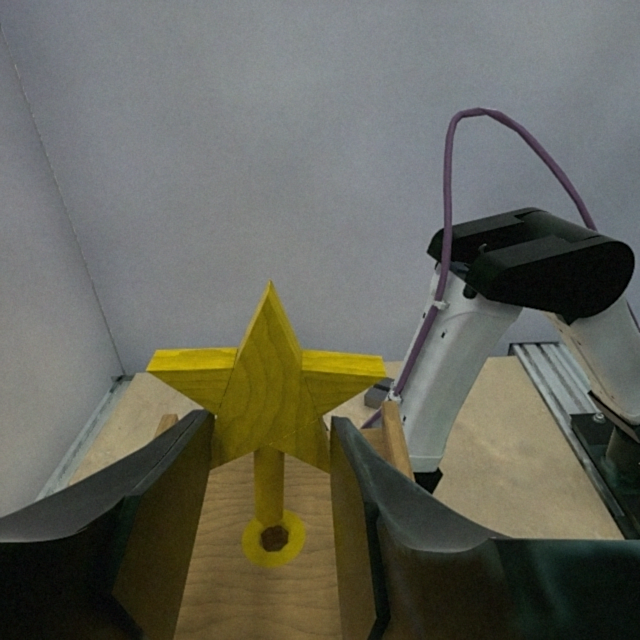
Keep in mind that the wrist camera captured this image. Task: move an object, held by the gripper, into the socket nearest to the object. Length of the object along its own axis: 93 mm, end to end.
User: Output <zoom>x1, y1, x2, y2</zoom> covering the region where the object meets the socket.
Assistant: <zoom>160, 430, 320, 590</zoom>
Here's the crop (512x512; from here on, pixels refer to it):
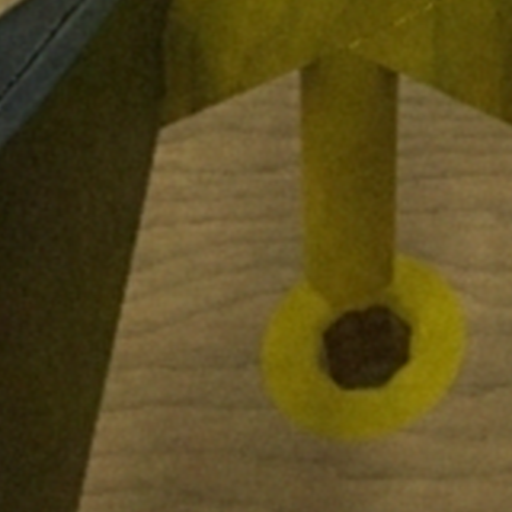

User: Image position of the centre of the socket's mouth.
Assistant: [364, 341]

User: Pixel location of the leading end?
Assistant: [350, 281]

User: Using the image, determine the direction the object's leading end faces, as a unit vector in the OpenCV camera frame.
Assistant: [-0.05, 0.88, 0.48]

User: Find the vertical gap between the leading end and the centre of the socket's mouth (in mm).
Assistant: 11.1

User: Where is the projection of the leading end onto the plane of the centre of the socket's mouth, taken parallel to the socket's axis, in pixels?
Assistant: [362, 342]

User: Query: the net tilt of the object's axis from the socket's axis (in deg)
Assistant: 7
